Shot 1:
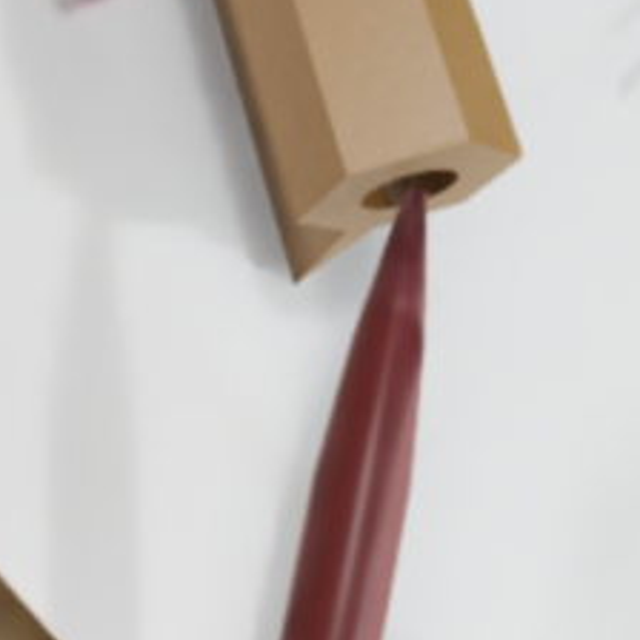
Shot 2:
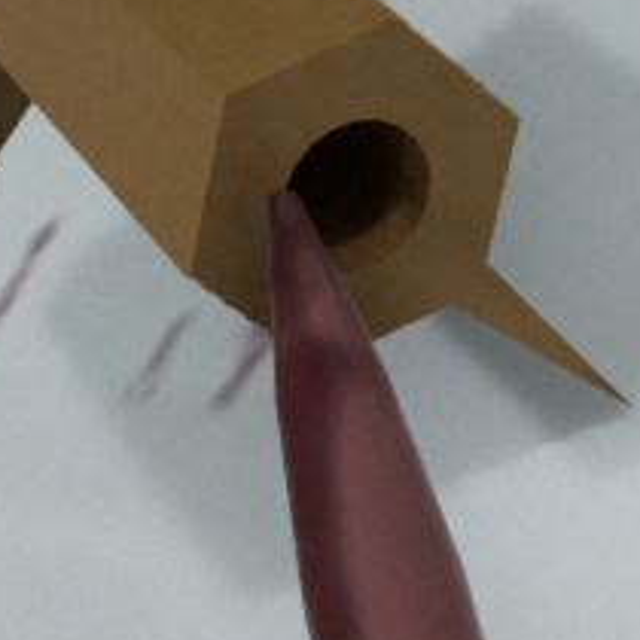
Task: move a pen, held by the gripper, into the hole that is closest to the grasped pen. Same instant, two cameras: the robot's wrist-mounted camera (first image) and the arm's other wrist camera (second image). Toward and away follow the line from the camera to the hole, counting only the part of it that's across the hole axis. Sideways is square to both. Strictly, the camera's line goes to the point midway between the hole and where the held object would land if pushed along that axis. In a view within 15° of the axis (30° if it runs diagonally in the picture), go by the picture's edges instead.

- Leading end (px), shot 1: (417, 185)
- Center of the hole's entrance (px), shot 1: (409, 190)
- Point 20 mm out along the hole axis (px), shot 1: (467, 374)
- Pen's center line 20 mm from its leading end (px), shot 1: (380, 381)
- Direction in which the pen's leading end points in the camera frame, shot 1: [0.19, -0.94, 0.27]
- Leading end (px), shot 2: (280, 193)
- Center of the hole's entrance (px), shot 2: (357, 196)
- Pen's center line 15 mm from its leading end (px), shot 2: (329, 381)
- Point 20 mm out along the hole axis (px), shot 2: (495, 321)
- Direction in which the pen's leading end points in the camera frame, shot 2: [-0.18, -0.73, 0.66]
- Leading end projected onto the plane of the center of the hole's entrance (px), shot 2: (271, 184)
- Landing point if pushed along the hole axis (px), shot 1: (413, 170)
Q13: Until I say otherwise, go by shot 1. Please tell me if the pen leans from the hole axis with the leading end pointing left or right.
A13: Right
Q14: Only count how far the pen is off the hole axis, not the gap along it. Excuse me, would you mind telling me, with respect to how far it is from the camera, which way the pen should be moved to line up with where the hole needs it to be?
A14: Farther from the camera
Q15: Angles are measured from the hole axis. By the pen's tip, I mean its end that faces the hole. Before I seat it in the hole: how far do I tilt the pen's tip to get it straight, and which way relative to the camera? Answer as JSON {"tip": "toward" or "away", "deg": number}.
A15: {"tip": "toward", "deg": 6}
